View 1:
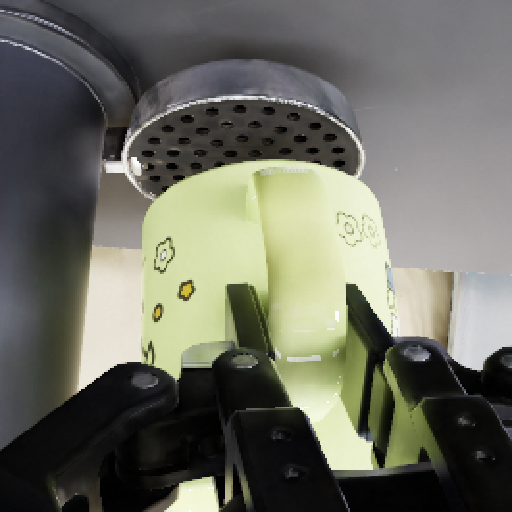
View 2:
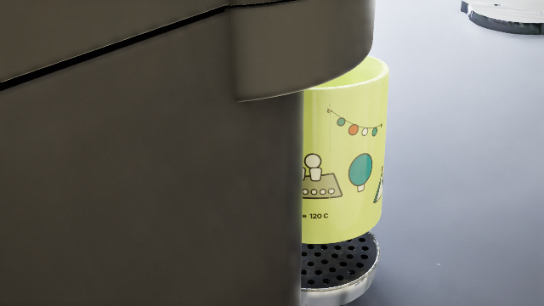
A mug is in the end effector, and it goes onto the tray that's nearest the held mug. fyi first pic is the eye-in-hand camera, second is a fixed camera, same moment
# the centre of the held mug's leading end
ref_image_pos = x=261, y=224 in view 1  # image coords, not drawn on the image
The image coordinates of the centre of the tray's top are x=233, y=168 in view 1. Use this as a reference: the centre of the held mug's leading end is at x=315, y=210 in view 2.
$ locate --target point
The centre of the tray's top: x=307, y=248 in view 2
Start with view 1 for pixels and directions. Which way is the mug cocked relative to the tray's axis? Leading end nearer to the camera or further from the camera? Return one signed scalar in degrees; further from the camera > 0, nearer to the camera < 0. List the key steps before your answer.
If it were straight, the mug would be seen about 65° from end-on
It's seen about 61° from end-on
Its tail end leans 65 - 61 = 4° nearer to the camera, so its leading end points further from the camera
Answer: 4
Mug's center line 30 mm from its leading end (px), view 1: x=267, y=303
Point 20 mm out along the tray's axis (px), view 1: x=232, y=216
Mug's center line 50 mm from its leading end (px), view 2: x=315, y=139
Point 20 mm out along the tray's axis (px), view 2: x=308, y=223
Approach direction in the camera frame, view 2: [0.01, 0.88, 0.48]
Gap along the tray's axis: 23.4 mm
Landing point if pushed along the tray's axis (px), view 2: x=315, y=240
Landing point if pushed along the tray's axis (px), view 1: x=261, y=167
